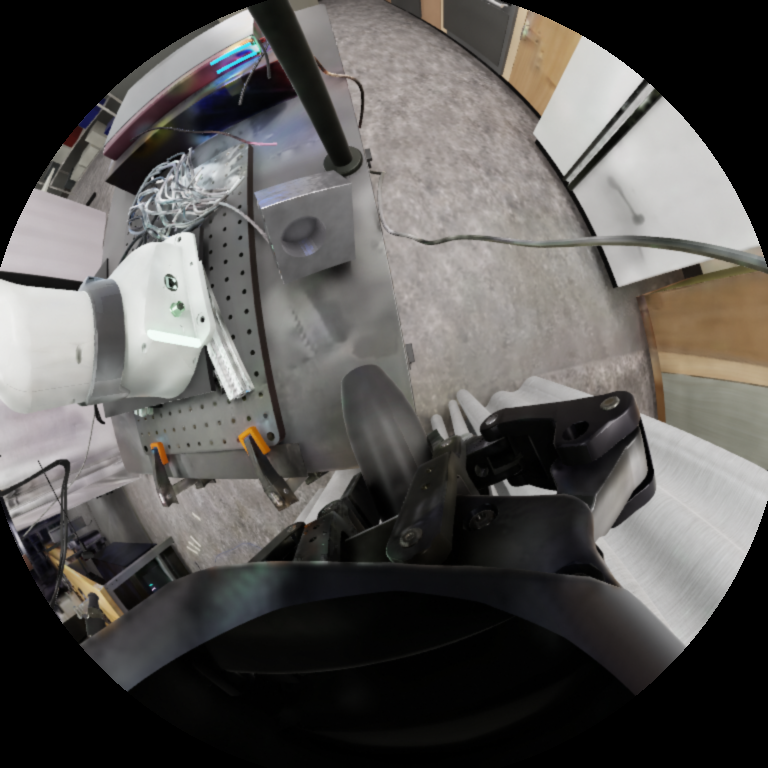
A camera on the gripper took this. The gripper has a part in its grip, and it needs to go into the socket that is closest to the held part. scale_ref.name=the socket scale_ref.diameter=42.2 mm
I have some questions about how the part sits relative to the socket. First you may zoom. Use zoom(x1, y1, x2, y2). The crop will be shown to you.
zoom(100, 150, 510, 560)
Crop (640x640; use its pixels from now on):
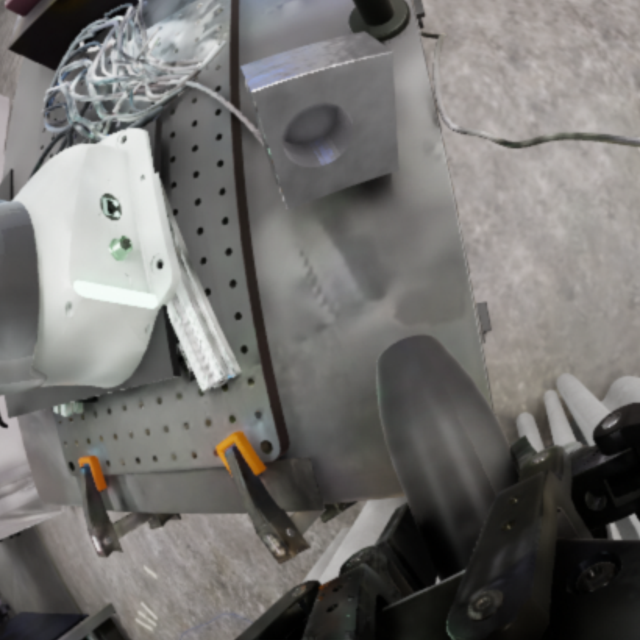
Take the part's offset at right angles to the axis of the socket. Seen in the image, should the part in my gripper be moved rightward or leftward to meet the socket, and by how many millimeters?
Rightward, 14 mm
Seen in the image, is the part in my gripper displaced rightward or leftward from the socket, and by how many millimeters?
Leftward, 14 mm
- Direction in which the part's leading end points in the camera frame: [-0.38, -0.83, 0.41]
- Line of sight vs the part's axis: 63 degrees
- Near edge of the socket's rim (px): (303, 109)
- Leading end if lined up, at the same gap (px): (437, 328)
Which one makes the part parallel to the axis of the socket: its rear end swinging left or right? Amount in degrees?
Right, 5 degrees
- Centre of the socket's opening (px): (318, 136)
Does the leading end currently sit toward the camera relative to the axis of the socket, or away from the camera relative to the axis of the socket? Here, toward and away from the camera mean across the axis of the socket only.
Away
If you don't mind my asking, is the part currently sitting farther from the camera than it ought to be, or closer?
farther
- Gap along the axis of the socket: 146 mm
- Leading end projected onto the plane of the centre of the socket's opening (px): (300, 154)
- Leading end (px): (407, 352)
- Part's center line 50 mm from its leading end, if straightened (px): (472, 469)
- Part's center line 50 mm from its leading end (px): (460, 475)
